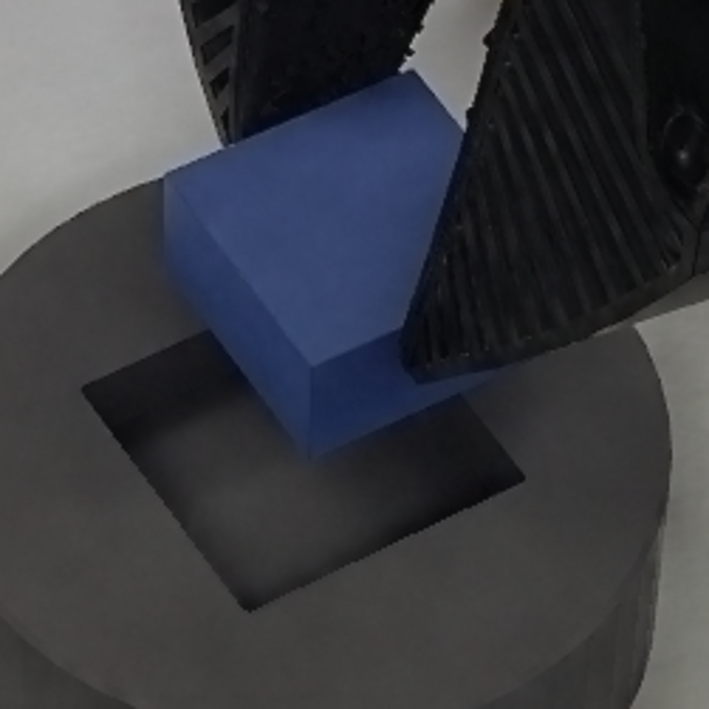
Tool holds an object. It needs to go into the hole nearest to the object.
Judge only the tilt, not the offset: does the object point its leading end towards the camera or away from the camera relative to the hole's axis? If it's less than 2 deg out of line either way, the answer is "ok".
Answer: ok
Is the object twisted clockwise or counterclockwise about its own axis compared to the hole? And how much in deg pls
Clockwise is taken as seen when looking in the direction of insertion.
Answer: clockwise, 0.8 deg
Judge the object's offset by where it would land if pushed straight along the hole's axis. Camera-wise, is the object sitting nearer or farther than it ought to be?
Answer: farther
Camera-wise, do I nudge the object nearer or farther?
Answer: nearer
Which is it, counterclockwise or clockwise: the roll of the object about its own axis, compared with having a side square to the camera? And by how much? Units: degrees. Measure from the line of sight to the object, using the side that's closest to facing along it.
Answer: counterclockwise, 32.2 deg
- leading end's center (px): (360, 309)
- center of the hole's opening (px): (302, 433)
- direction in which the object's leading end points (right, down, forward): [-0.03, 0.61, 0.79]
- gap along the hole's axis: 3.2 mm
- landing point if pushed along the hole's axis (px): (359, 333)
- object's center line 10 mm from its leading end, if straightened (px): (363, 231)
